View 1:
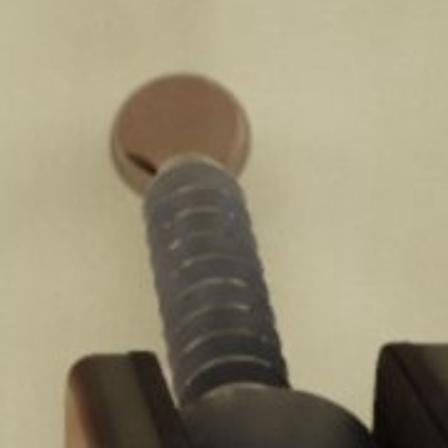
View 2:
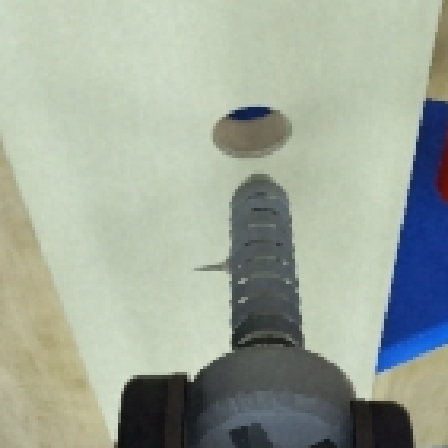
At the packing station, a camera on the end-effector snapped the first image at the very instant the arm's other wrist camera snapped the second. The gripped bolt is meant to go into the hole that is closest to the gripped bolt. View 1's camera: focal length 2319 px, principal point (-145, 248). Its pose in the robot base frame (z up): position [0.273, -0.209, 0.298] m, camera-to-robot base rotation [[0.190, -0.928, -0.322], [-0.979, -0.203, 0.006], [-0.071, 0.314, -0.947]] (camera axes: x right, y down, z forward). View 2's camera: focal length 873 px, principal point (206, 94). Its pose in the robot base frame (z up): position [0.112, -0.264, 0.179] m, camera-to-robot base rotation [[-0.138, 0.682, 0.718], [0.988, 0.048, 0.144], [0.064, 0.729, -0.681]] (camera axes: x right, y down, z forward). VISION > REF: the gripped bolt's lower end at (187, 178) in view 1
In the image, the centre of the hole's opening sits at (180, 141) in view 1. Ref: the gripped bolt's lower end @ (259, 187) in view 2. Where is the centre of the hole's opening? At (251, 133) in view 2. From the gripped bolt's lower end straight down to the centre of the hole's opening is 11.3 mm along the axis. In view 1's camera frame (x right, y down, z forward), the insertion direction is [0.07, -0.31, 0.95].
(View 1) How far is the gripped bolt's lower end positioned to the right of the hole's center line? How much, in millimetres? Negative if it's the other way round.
-0.1
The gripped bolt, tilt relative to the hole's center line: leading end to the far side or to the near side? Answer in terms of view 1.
Near side
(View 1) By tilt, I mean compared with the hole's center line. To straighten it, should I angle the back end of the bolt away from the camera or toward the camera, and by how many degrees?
Toward the camera, 17 degrees
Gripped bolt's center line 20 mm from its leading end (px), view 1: (216, 312)
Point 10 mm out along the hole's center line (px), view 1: (187, 171)
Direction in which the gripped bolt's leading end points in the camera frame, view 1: [0.00, -0.58, 0.82]
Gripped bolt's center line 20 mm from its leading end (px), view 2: (263, 274)
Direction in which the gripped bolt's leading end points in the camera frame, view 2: [0.02, -0.51, 0.86]
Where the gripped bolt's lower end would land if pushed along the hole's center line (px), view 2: (251, 132)
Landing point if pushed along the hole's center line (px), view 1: (180, 144)
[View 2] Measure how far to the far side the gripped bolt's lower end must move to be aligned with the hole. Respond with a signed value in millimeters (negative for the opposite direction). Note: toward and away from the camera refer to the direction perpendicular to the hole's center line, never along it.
0.3
